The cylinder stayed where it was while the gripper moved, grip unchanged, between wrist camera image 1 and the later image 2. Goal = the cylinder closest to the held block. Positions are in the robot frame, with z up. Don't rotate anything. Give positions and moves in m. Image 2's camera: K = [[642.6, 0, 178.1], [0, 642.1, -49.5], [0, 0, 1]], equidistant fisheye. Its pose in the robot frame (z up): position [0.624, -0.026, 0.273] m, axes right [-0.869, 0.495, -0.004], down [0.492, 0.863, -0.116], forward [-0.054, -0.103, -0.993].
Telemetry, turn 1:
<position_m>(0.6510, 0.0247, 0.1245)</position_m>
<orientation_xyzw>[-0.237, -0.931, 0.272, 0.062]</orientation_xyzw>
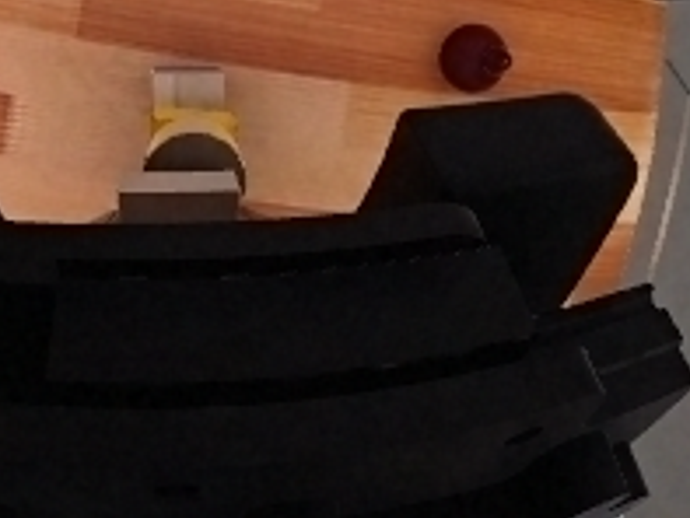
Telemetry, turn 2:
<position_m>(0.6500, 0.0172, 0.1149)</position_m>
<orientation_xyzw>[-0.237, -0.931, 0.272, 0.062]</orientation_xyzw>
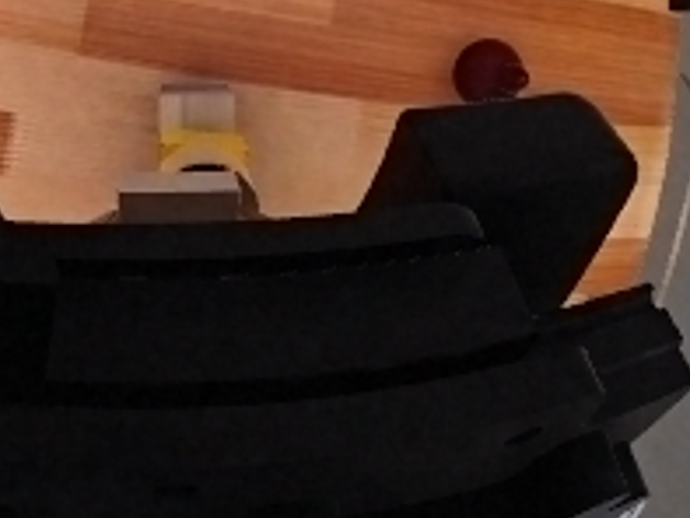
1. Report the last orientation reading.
[-0.237, -0.931, 0.272, 0.062]
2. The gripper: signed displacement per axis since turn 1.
(-0.0010, -0.0075, -0.0096)
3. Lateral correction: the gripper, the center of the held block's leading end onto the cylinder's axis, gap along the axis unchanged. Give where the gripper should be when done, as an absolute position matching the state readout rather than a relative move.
(0.6434, 0.0203, 0.1149)
